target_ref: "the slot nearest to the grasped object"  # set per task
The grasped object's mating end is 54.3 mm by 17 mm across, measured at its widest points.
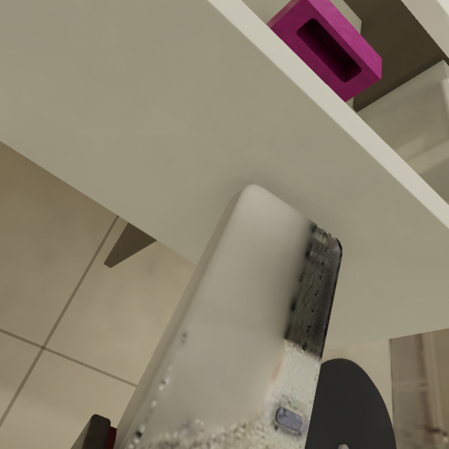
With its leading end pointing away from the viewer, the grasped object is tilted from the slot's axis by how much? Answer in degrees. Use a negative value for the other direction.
-5
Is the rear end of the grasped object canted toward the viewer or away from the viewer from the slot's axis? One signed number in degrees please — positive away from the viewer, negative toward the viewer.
5
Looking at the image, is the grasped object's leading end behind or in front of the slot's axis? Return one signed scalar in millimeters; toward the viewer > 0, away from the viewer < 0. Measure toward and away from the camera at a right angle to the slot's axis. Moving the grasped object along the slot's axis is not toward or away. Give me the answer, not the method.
1
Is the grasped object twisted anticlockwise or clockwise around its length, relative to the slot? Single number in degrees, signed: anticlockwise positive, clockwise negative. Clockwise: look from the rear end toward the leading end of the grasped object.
9
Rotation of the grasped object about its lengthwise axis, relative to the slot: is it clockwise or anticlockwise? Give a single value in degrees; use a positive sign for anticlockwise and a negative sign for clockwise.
9
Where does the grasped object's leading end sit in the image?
[289, 215]
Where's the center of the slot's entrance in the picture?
[329, 51]
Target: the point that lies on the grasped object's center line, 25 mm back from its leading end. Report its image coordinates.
[273, 266]
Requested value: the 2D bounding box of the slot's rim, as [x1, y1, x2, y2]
[294, 16, 363, 83]
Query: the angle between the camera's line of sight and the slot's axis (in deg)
28°
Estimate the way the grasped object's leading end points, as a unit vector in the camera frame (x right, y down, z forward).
[0.29, -0.68, 0.67]
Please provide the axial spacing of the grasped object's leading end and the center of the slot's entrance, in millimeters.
156 mm
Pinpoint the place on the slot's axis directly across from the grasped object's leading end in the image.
[288, 216]
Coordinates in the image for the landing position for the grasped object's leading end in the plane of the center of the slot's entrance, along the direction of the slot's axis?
[330, 51]
